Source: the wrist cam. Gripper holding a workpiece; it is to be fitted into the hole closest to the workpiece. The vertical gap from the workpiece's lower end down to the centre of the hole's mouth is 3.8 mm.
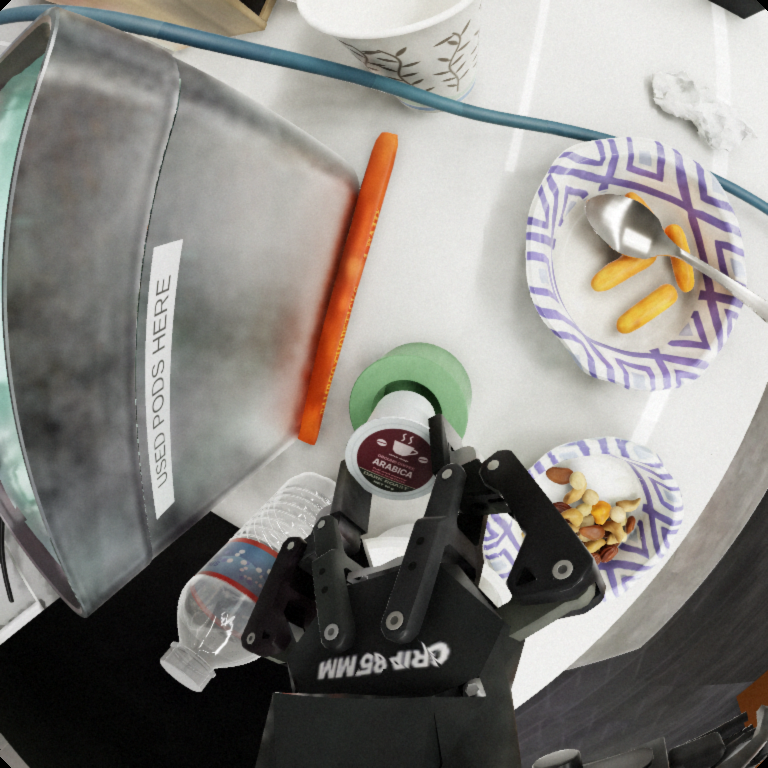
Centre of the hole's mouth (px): x=406, y=415
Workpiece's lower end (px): x=404, y=417
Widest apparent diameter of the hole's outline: 73 px
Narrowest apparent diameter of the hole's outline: 66 px
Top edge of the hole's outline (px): x=406, y=379
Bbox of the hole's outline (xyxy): [371, 379, 442, 447]
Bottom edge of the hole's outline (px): x=405, y=447
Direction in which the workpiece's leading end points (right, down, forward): [0.14, -0.41, 0.90]
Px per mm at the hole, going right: 1.6
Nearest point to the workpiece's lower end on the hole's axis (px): x=404, y=417
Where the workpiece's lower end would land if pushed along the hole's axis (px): x=406, y=415
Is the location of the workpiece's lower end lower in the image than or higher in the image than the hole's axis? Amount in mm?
0.0 mm
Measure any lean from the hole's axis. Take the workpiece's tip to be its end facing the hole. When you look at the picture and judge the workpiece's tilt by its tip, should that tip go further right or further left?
The tip should go further right.
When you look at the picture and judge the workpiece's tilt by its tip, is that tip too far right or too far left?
The tip is too far left.
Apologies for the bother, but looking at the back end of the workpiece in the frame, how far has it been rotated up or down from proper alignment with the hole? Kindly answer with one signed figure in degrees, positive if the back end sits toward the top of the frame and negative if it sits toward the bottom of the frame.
-8°
